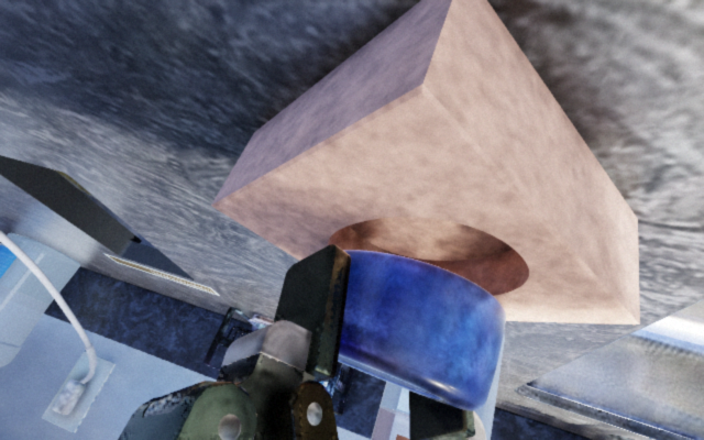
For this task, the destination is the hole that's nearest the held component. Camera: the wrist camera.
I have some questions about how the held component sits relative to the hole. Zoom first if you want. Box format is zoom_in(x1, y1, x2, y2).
zoom_in(270, 50, 660, 440)
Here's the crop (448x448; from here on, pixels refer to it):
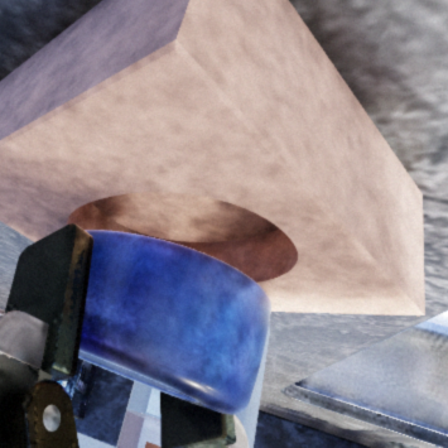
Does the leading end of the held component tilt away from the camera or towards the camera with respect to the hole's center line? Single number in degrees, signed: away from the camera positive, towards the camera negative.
-5
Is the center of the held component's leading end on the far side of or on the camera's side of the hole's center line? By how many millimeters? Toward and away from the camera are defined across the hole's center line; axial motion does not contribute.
Camera's side, 4 mm
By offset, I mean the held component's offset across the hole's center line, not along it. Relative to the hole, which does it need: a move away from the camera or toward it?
away
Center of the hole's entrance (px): (167, 246)
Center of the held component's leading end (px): (148, 269)
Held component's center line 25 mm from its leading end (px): (118, 352)
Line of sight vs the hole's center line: 66°
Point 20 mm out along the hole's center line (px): (151, 306)
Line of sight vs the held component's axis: 75°
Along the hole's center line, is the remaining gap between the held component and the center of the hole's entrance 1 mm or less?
No
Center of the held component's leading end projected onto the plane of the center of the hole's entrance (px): (157, 237)
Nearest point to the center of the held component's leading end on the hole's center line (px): (159, 277)
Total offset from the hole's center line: 6 mm
